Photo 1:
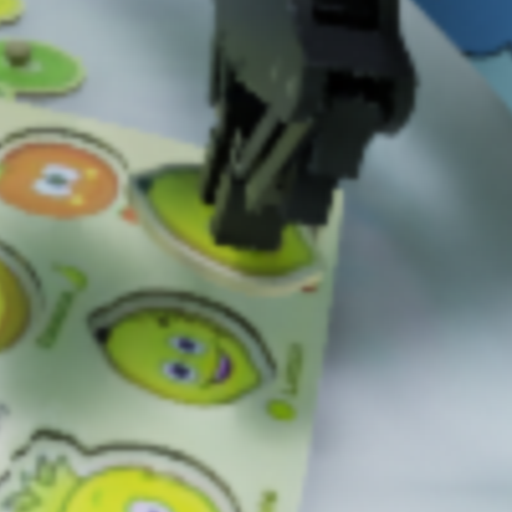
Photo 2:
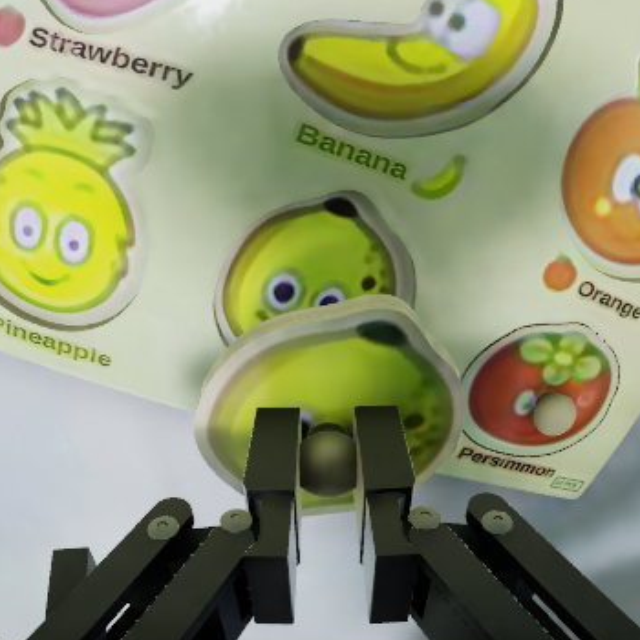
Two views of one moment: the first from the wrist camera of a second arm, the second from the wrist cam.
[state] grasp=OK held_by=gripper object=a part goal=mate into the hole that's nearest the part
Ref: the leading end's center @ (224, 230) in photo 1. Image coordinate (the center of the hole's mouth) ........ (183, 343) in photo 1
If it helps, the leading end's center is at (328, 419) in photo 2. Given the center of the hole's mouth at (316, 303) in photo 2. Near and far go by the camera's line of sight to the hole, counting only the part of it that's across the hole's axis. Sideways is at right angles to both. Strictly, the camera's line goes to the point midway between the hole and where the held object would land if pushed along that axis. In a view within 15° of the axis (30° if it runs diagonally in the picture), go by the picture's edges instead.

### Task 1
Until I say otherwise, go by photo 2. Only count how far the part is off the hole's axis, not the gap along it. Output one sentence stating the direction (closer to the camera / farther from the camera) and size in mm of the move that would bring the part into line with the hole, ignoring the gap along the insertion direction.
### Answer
Move it 3 mm closer to the camera.

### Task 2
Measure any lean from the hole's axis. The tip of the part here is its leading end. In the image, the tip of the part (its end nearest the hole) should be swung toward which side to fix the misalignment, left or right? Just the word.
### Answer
left

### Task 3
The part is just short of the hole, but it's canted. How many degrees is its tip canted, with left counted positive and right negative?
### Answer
-4°

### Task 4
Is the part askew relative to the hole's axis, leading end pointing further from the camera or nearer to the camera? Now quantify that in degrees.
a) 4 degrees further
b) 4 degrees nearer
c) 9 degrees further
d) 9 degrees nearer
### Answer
d

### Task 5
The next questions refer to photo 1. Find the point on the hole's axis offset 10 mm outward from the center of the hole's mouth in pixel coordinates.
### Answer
(190, 318)

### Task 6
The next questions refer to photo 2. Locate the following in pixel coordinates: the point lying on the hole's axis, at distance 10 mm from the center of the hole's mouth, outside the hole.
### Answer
(318, 322)

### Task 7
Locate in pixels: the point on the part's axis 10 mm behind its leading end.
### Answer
(330, 461)

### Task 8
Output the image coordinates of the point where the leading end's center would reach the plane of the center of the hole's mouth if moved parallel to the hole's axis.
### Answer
(316, 315)

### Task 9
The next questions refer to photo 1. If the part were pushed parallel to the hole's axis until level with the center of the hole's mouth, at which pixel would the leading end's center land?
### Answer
(194, 344)
